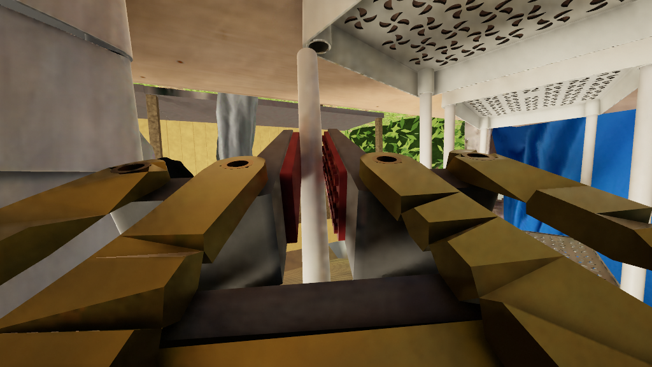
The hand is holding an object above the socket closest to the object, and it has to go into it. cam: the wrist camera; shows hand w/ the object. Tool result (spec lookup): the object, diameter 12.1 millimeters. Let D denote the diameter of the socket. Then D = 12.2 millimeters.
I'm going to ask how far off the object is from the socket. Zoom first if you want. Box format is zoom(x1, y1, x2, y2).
zoom(250, 0, 360, 110)
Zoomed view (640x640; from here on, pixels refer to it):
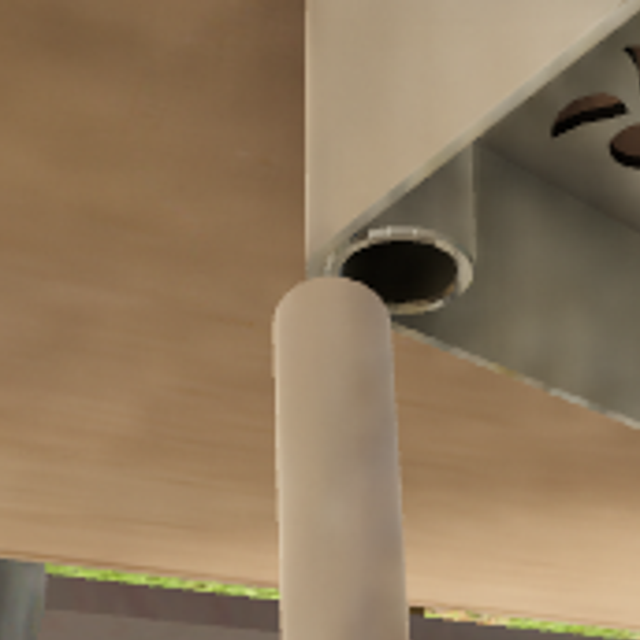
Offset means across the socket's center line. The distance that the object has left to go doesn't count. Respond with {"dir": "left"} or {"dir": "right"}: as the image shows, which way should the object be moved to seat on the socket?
{"dir": "right"}
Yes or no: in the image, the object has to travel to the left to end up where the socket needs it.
No
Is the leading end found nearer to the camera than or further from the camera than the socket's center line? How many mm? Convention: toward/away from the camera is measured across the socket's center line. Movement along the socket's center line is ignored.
Nearer, 4.8 mm
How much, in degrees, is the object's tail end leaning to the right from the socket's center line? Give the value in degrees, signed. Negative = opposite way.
1
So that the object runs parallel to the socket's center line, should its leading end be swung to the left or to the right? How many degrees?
Right, 1 deg
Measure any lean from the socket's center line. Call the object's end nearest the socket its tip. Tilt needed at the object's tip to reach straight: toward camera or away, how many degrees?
Toward, 21°
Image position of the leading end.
(332, 325)
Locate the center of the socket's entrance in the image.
(400, 275)
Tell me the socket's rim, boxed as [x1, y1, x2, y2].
[342, 241, 458, 306]
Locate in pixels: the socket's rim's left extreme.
(342, 276)
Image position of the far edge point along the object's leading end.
(335, 373)
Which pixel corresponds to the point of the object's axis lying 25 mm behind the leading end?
(341, 524)
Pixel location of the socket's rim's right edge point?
(457, 275)
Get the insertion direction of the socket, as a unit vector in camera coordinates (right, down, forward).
[-0.03, -1.00, -0.07]
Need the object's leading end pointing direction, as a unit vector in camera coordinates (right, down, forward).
[-0.06, -0.96, 0.29]
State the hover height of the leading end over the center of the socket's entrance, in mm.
7.6 mm
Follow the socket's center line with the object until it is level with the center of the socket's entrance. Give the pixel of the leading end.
(329, 250)
